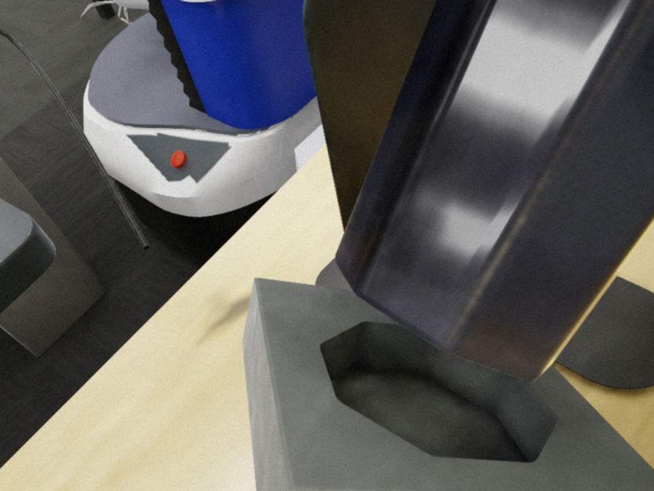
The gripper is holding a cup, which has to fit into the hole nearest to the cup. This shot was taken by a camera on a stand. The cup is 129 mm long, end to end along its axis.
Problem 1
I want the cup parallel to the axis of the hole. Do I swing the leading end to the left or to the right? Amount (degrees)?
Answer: 10° right
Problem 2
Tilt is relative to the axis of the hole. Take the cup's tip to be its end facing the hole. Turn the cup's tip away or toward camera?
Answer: away
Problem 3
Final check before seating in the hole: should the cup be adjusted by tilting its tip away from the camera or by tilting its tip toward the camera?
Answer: It should be adjusted by tilting its tip 9° away from the camera.
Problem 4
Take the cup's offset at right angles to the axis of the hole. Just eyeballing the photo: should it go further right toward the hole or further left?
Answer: It should go further right.
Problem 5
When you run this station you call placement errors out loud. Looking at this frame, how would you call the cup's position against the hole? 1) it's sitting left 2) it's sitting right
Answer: 1
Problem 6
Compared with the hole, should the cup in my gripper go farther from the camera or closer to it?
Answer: It should go closer to the camera.
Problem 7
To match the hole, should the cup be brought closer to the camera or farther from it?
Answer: Closer
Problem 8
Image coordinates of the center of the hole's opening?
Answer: (436, 380)
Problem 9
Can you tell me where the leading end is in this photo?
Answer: (438, 314)
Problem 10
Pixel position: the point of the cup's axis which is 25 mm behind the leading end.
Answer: (491, 218)
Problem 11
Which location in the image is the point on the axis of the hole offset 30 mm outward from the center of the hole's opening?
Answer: (475, 268)
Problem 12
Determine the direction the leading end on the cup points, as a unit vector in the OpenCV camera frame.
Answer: [-0.41, 0.87, 0.27]
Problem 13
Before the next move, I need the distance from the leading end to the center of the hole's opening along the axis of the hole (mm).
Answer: 16.2
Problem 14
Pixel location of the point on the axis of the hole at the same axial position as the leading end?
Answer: (456, 322)
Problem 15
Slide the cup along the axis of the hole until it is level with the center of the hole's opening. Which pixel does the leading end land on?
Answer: (419, 371)
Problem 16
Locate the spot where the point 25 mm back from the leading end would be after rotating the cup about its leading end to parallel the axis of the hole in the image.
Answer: (472, 213)
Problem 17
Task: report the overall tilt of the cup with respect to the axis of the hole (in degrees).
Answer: 13
